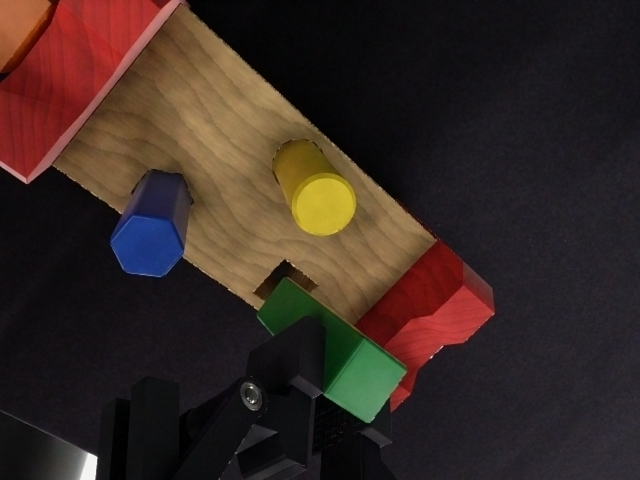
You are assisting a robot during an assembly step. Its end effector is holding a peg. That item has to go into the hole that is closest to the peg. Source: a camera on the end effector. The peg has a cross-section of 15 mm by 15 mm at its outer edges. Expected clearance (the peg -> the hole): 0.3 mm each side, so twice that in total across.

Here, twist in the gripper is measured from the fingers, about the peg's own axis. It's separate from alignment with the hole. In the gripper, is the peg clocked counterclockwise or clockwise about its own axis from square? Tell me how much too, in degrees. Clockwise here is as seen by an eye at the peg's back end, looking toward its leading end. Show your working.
Across its leading end, its midline runs from [272, 327] to [302, 287]
Square in the fingers, that would run from [271, 326] to [302, 288]
So it's rolled about 2° counterclockwise
Answer: counterclockwise, 2 deg

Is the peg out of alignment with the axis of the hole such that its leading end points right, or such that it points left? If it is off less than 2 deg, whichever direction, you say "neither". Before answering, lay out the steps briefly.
Leading end at [287, 307]
50 mm back along its center line: [360, 374]
If it were straight, that would be at [315, 418]
The difference has a component of 54.2 px right
At about 4.57 px/mm, that's 54.2 / 4.57 = 11.9 mm
Its back end leans asin(11.9 / 50) = 14° that way, so its leading end points left
Answer: left

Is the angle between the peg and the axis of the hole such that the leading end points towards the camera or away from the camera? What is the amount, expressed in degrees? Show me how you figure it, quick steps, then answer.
Leading end at [287, 307]
50 mm back along its center line: [360, 374]
If it were straight, that would be at [315, 418]
The difference has a component of 23.9 px towards the camera
At about 3.64 px/mm, that's 23.9 / 3.64 = 6.6 mm
Its back end leans asin(6.6 / 50) = 8° that way, so its leading end points away from the camera
Answer: away, 8 deg

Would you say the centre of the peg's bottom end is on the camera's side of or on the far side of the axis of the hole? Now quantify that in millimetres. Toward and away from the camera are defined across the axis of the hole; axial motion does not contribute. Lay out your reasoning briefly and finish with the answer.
Leading end at [287, 307], hole at [286, 288]
Gap along the axis ≈ 15.9 mm
Pushed straight in, it lands at [281, 284]
Its miss has a component of 5.6 px towards the camera
Scale that way ≈ 2.65 px/mm
Offset = 5.6 / 2.65 = 2.1 mm
Answer: camera's side, 2.1 mm

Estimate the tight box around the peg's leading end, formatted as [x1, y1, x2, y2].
[253, 274, 319, 339]

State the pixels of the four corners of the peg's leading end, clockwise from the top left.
[284, 274], [319, 300], [290, 339], [253, 314]

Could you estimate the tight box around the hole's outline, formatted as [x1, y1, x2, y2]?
[253, 259, 318, 317]

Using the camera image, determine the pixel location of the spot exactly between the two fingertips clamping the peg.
[320, 364]

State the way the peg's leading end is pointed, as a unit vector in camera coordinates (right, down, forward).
[-0.38, -0.18, 0.91]

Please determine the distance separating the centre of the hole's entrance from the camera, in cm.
17.6 cm

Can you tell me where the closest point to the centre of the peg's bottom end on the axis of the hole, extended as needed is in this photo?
[292, 312]
